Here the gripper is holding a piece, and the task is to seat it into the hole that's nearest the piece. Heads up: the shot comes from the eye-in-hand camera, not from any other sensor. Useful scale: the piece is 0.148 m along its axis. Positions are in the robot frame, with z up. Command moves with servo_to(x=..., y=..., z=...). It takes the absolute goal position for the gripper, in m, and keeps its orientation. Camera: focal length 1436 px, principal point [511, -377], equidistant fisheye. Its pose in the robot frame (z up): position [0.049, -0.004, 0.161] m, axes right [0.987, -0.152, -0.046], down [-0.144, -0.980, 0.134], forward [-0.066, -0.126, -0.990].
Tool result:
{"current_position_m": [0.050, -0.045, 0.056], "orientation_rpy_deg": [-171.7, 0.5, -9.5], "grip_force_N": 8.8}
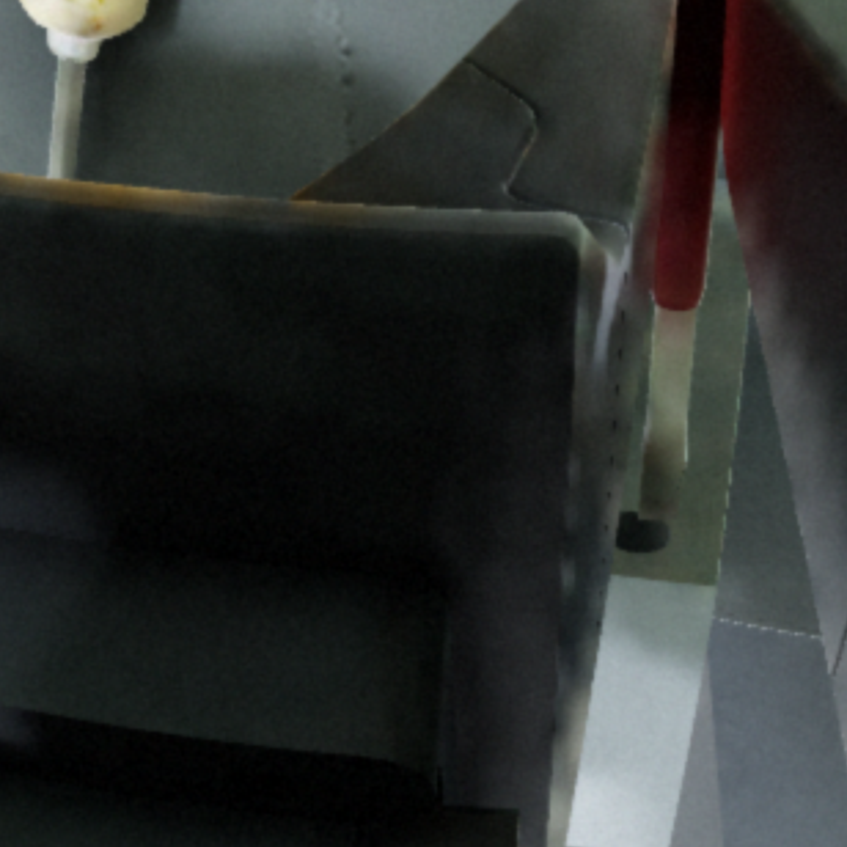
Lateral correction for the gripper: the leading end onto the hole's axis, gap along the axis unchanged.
servo_to(x=0.048, y=-0.045, z=0.056)
